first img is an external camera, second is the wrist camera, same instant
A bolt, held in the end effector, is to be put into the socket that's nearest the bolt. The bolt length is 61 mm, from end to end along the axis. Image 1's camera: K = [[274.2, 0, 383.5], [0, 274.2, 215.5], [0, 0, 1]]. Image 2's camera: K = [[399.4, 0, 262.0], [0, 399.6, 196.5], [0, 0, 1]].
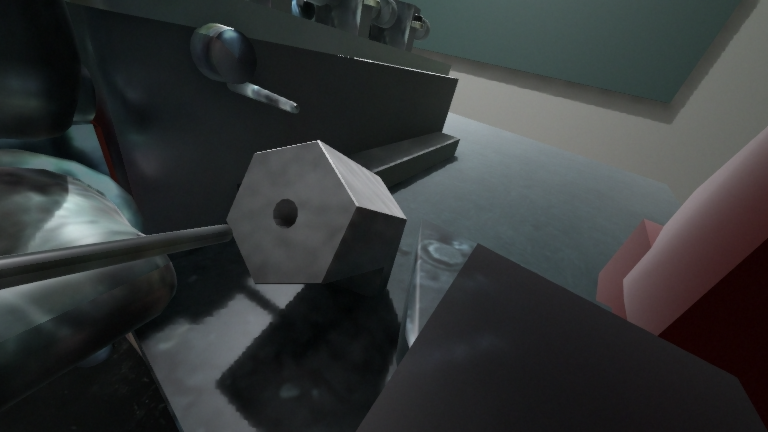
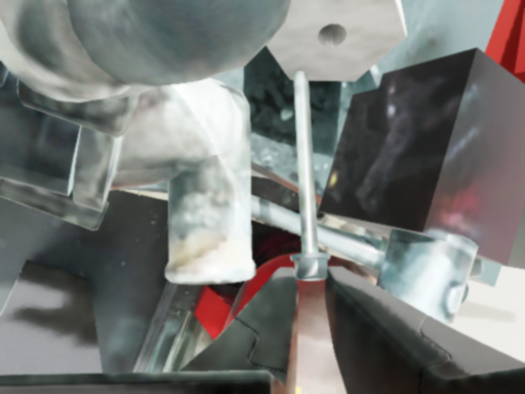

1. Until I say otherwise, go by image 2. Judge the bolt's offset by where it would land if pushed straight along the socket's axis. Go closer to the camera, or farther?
Closer.
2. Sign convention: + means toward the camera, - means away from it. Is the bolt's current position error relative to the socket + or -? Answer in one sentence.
The error is -.
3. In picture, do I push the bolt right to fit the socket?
Yes
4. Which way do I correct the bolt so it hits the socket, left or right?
right
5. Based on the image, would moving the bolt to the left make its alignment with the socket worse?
Yes
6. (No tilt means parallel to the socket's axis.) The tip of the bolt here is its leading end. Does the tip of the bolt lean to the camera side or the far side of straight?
It leans to the camera side, by 10.2°.
